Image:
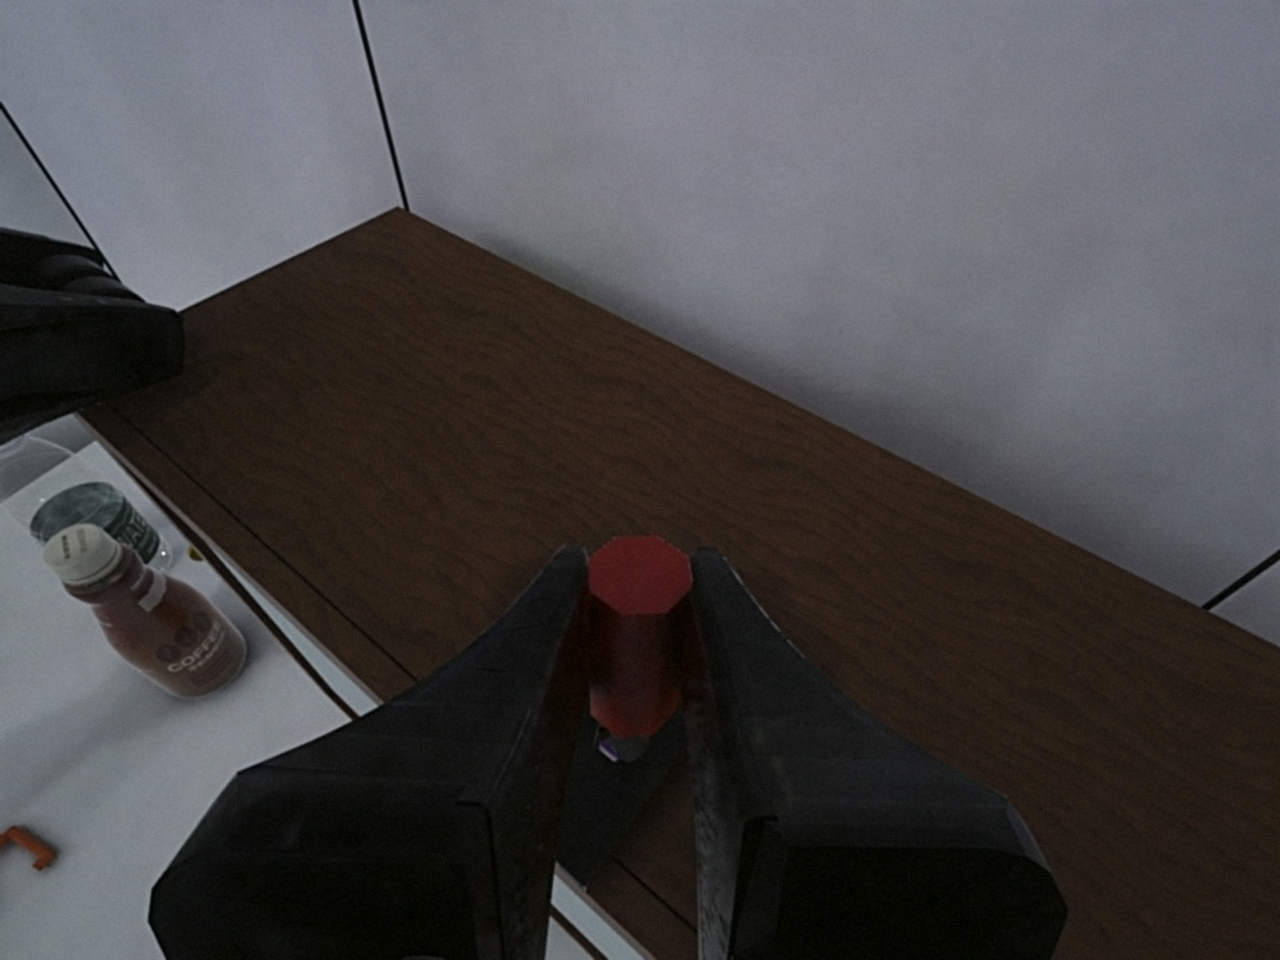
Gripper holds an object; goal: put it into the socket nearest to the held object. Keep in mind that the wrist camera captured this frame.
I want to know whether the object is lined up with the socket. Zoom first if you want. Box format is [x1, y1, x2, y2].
[560, 670, 770, 880]
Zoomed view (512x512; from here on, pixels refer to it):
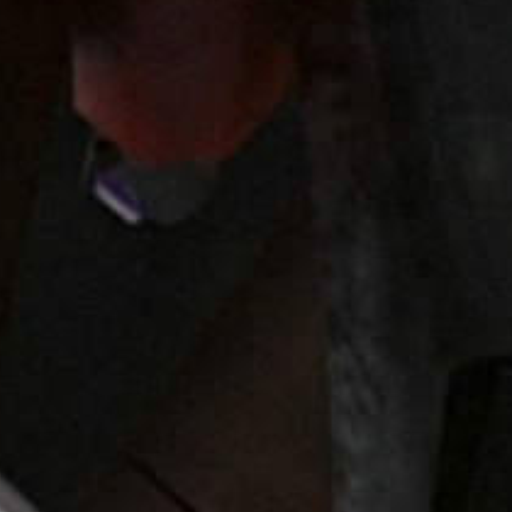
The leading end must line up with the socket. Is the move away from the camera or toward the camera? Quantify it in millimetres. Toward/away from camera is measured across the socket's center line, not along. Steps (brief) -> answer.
Leading end at (167, 201), socket at (140, 160)
Gap along the axis ≈ 3.7 mm
Pushed straight in, it lands at (167, 214)
Its miss has a component of 54.5 px toward the camera
Scale that way ≈ 11.44 px/mm
Offset = 54.5 / 11.44 = 4.8 mm
So: 4.8 mm away
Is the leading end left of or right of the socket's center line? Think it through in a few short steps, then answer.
Leading end at (167, 201), socket at (140, 160)
Gap along the axis ≈ 3.7 mm
Pushed straight in, it lands at (167, 214)
Its miss has a component of 27.4 px right
Scale that way ≈ 11.11 px/mm
Offset = 27.4 / 11.11 = 2.5 mm
So: right
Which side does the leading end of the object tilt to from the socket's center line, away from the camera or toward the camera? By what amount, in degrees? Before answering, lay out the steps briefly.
Leading end at (167, 201)
20 mm back along its center line: (175, 79)
If it were straight, that would be at (170, 119)
The difference has a component of 41.6 px away from the camera
At about 12.69 px/mm, that's 41.6 / 12.69 = 3.3 mm
Its back end leans asin(3.3 / 20) = 9° that way, so its leading end points toward the camera
So: 9 degrees toward
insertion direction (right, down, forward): [-0.03, 0.64, 0.77]
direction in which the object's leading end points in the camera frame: [-0.04, 0.75, 0.66]
